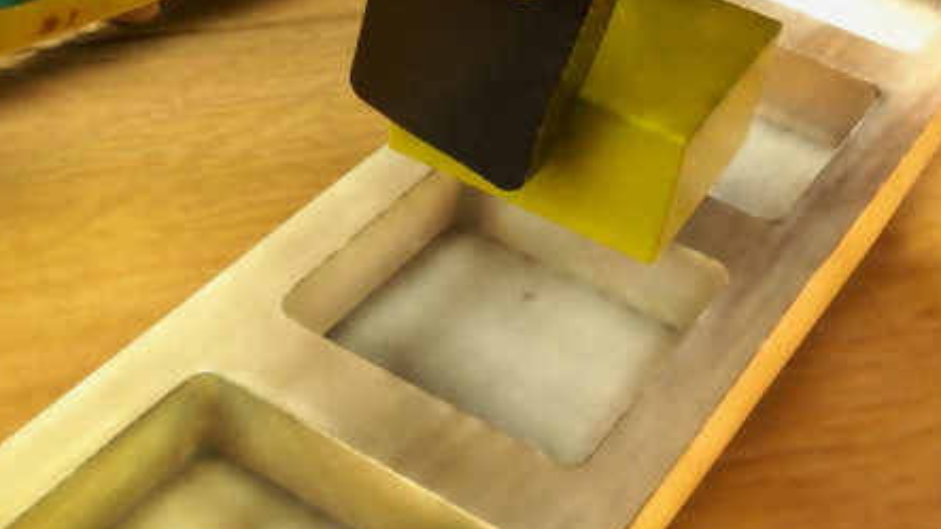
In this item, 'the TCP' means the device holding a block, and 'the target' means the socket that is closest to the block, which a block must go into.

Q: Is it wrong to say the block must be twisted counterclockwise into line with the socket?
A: Yes

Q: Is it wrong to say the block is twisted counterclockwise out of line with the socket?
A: No

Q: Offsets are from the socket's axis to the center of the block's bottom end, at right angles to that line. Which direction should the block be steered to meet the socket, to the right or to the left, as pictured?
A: It should be steered to the left.

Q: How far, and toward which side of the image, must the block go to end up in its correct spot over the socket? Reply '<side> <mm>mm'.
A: left 3.3mm

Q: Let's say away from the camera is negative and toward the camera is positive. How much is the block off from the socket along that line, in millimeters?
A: -13.5 mm

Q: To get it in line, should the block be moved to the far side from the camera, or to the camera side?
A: To the camera side, 13.5 mm.

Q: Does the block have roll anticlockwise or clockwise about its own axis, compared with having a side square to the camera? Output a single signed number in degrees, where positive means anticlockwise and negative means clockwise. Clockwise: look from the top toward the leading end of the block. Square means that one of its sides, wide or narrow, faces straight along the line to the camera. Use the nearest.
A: -18

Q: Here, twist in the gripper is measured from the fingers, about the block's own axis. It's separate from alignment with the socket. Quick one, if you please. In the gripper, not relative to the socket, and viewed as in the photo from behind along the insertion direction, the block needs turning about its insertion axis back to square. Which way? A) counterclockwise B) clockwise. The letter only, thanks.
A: B

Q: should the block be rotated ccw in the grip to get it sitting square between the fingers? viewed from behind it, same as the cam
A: no

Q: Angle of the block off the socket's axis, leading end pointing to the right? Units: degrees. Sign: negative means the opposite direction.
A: -2

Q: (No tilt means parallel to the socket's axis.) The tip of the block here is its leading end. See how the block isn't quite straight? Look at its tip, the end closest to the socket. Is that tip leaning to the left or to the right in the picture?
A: Left
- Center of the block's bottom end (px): (571, 146)
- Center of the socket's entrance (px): (512, 289)
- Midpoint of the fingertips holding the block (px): (532, 76)
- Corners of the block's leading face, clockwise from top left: (385, 149), (503, 42), (746, 143), (652, 270)
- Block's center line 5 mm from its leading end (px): (580, 109)
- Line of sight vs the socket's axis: 50°
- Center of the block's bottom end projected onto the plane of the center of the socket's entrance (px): (555, 222)
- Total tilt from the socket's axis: 2°
